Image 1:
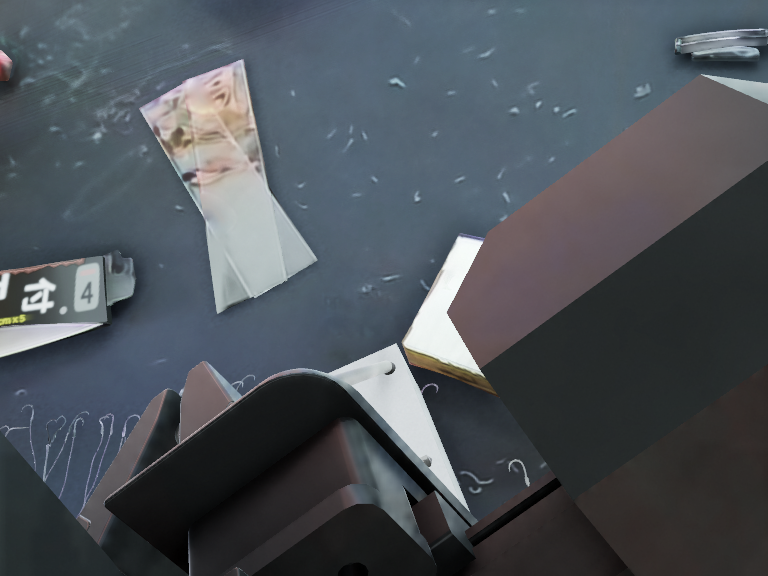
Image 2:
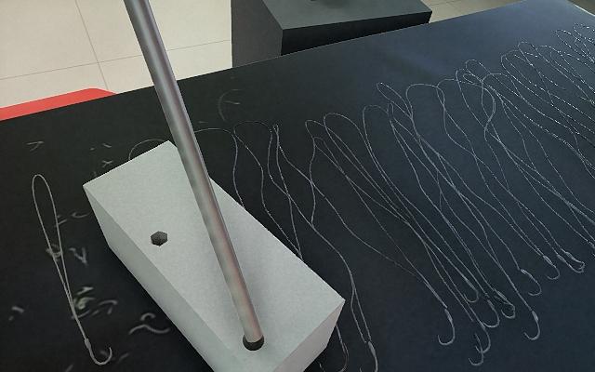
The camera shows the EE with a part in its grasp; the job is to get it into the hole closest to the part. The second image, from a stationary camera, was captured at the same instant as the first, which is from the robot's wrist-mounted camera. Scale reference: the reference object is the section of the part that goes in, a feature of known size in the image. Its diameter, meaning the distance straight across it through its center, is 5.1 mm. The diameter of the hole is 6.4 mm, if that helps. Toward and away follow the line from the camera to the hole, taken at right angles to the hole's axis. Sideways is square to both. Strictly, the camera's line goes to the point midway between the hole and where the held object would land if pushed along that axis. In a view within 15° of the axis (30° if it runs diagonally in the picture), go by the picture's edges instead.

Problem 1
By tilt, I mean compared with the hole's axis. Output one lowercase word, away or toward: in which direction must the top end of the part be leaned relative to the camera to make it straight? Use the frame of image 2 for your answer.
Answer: toward

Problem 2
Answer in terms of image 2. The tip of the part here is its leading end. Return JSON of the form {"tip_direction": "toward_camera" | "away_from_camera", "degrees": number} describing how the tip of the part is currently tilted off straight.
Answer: {"tip_direction": "toward_camera", "degrees": 29}

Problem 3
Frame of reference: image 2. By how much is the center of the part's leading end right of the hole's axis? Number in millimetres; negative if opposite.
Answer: +0.3

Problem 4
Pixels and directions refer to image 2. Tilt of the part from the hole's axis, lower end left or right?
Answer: Right

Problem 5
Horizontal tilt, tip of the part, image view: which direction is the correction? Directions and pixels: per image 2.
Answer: Left

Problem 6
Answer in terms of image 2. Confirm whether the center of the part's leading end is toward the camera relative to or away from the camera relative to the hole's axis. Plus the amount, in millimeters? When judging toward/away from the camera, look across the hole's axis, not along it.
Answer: 0.2 mm away
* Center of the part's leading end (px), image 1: [386, 366]
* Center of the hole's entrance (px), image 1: [388, 368]
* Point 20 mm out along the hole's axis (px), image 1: [375, 344]
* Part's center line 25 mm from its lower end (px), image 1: [377, 369]
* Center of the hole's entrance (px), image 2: [253, 339]
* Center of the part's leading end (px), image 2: [254, 336]
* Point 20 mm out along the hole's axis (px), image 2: [255, 310]
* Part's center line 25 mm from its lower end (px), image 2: [229, 264]
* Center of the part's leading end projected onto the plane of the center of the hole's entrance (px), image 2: [254, 339]
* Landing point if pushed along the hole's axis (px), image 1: [387, 368]
